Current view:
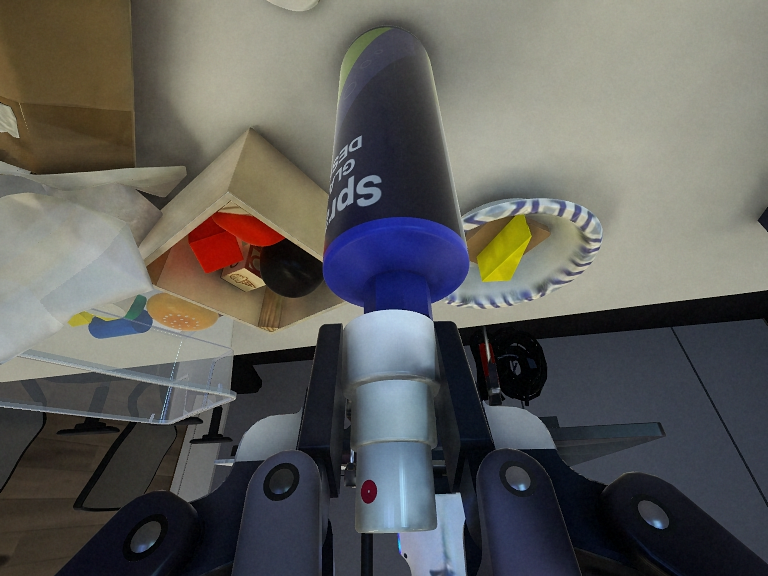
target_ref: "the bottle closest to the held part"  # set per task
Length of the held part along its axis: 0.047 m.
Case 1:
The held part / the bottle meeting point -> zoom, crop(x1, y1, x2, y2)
crop(270, 240, 600, 570)
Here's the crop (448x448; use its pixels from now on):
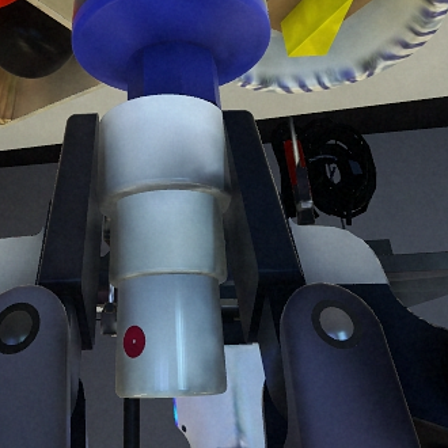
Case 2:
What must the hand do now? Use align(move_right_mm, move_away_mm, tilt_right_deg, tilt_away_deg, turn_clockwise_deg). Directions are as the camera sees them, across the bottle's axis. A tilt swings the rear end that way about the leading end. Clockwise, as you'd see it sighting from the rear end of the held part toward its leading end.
align(3.0, 6.1, -1, 2, 0)
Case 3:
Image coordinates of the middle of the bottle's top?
(175, 116)
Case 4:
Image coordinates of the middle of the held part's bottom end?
(162, 125)
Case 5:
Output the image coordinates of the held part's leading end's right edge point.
(226, 122)
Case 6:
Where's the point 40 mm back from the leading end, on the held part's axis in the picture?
(173, 342)
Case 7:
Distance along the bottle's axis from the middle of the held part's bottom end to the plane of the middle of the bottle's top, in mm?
4.9 mm
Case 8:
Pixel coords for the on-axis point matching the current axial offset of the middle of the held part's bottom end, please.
(176, 136)
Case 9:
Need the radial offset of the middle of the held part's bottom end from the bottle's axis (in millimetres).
6.8 mm
